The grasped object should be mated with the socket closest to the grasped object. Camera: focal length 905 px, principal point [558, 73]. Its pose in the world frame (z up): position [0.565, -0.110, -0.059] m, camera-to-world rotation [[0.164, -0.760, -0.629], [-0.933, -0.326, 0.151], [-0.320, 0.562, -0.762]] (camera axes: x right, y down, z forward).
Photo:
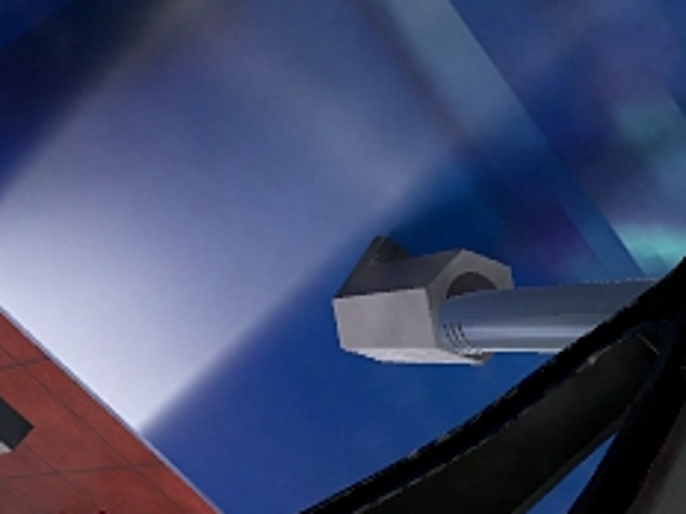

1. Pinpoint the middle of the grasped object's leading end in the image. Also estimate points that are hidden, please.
[458, 324]
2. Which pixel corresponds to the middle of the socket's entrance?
[474, 305]
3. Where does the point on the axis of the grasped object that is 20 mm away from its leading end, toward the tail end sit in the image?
[517, 322]
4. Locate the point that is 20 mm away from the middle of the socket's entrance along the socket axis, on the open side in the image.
[533, 300]
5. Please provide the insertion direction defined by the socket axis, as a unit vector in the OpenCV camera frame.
[-0.55, 0.24, 0.80]
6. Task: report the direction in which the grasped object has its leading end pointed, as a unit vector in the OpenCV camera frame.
[-0.56, 0.24, 0.80]
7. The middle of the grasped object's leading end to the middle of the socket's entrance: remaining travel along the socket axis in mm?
2 mm
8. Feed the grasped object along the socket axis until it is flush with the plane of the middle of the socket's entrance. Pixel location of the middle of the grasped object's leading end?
[453, 324]
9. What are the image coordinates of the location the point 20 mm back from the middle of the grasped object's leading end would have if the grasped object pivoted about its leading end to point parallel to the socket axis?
[517, 322]
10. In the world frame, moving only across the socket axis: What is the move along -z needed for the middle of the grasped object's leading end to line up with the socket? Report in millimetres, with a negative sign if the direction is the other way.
5
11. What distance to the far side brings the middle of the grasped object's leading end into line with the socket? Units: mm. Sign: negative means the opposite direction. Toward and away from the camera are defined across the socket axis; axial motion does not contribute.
4
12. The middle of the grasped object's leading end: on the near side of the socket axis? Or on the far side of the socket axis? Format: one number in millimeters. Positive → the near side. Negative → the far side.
4
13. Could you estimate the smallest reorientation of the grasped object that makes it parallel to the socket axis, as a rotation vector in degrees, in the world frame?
[0, 0, 0]
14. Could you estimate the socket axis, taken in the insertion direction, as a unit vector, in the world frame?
[-0.78, 0.56, -0.29]
